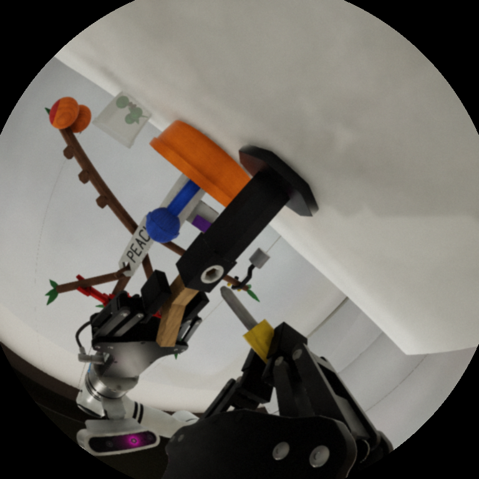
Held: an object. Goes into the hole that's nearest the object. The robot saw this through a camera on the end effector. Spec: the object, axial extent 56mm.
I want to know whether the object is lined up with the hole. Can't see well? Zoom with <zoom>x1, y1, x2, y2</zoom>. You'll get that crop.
<zoom>160, 250, 260, 350</zoom>
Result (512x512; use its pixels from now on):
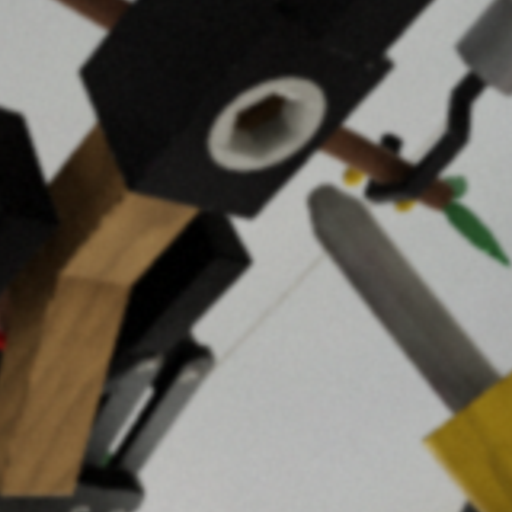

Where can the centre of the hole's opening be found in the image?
[268, 126]

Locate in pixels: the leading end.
[316, 190]

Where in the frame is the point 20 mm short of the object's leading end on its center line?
[429, 336]

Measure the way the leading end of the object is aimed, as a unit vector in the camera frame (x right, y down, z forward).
[-0.61, -0.68, 0.42]

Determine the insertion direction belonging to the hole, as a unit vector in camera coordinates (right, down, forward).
[-0.51, -0.56, 0.65]

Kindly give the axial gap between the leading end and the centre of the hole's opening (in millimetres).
7.6 mm

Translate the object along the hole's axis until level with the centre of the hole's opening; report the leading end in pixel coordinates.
[286, 142]

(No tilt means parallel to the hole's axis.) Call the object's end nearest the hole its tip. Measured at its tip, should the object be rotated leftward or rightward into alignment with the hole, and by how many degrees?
Rightward, 4.5°

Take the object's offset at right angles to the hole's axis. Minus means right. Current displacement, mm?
-0.8 mm

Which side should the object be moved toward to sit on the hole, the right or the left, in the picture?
left

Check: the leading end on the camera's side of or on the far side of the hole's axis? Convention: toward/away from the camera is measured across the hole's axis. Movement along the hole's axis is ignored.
far side

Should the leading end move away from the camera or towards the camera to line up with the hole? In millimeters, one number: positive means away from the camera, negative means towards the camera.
-4.4

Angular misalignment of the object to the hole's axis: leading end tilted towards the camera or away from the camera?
towards

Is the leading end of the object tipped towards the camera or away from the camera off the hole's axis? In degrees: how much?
towards, 15.5 deg

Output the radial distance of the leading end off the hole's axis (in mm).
4.5 mm
